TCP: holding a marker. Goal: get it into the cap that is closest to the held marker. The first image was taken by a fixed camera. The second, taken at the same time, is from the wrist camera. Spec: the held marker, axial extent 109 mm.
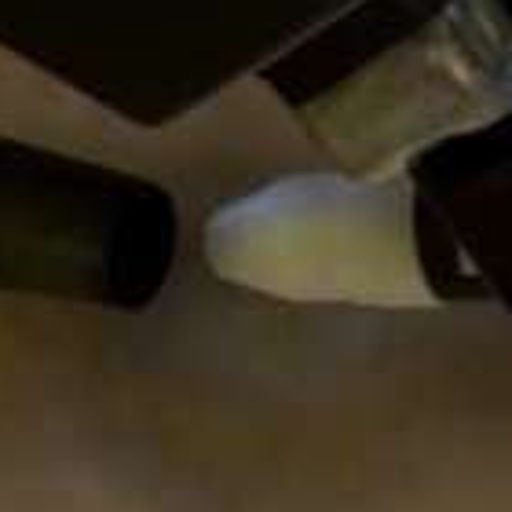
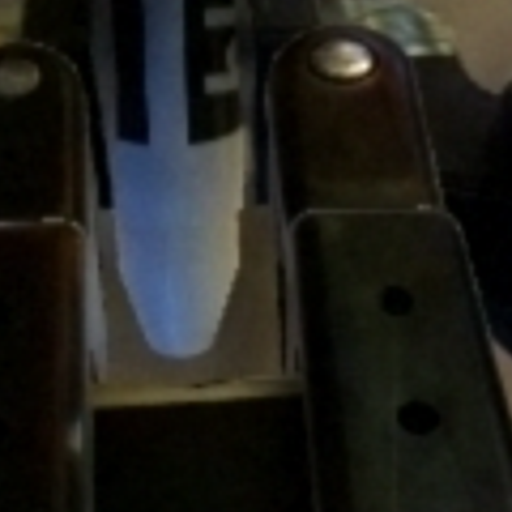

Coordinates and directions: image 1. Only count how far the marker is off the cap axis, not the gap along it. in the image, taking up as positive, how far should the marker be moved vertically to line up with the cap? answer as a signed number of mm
-2.6 mm
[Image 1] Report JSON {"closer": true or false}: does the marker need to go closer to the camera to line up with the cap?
{"closer": true}
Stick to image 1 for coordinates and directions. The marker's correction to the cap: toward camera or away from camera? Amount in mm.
Toward camera, 7.1 mm.
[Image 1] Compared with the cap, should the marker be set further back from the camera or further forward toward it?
Further forward
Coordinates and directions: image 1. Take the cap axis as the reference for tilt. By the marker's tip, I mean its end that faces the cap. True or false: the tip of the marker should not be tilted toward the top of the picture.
False
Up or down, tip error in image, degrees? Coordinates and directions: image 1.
Down 12°
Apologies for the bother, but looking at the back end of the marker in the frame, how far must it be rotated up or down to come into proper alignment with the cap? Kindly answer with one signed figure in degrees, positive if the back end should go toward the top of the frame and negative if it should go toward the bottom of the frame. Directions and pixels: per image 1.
-12°
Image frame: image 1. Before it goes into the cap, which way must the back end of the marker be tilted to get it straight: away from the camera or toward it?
The back end must be tilted 8° away from the camera.
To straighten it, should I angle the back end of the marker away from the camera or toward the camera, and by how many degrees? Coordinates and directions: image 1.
Away from the camera, 8 degrees
